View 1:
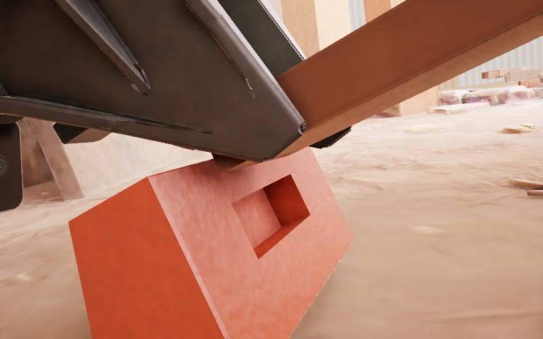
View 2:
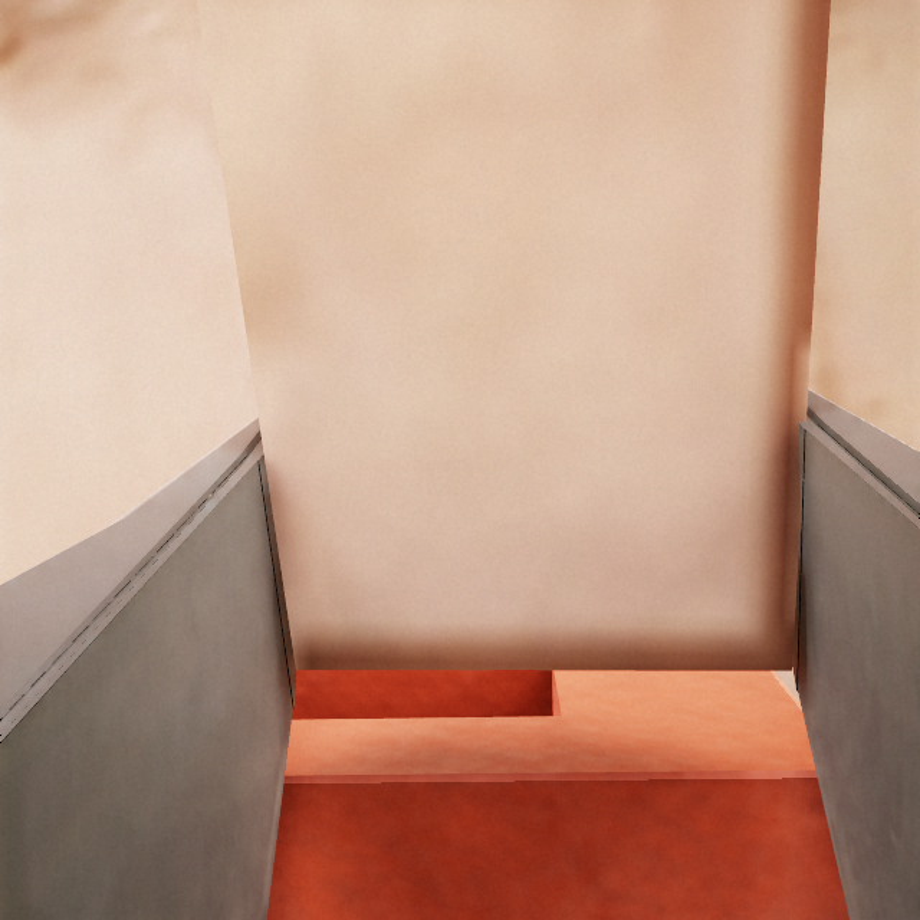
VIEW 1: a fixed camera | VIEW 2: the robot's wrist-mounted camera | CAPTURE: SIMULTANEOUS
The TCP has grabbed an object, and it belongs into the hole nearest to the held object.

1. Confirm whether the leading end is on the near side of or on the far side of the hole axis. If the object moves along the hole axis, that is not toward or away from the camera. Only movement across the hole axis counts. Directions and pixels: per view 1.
Near side
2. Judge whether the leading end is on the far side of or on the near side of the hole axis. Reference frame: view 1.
Near side
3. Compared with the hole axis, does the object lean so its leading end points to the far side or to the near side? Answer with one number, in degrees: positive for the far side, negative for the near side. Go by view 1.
-1
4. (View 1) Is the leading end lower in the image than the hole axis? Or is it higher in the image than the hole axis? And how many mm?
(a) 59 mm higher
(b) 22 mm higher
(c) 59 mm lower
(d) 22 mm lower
b
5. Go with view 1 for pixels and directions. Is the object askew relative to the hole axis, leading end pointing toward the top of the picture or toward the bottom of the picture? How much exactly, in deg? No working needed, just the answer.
Up, 1°
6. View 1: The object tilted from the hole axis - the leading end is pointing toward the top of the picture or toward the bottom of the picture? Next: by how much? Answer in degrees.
Up, 1°
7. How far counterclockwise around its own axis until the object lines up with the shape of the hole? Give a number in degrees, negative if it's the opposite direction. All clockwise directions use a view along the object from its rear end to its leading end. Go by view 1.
2
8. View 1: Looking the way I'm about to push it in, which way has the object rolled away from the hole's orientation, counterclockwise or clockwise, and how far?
Clockwise, 2°.
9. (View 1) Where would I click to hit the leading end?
[248, 142]
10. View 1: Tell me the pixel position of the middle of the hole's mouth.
[277, 209]
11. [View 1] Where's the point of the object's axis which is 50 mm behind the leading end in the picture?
[425, 52]
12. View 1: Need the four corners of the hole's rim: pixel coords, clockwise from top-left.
[231, 203], [290, 173], [310, 214], [258, 259]
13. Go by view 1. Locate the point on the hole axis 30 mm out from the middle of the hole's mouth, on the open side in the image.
[358, 173]
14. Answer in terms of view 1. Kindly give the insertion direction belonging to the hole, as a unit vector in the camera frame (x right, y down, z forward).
[-0.82, 0.41, 0.41]
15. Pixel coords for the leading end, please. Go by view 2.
[539, 652]
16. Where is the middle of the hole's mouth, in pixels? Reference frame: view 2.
[346, 689]
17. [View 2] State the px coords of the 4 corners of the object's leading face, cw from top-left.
[326, 637], [758, 627], [792, 671], [296, 681]
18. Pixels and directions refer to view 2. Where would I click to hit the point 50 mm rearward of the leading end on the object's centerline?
[518, 99]
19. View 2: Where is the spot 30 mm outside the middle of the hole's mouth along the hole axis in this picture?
[335, 436]
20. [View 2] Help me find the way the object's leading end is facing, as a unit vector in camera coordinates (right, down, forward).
[0.05, 0.99, 0.12]
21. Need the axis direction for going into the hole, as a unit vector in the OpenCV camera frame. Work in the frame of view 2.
[0.03, 0.99, 0.14]
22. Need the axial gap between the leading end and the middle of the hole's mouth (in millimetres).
12 mm
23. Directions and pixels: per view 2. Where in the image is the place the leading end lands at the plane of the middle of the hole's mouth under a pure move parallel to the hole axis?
[541, 770]
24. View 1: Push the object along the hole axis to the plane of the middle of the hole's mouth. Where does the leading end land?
[216, 160]
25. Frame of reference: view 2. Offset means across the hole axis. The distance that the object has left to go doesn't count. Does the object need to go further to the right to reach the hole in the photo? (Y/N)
N
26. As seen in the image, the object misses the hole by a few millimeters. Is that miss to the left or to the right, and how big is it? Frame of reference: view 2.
To the right, 20 mm
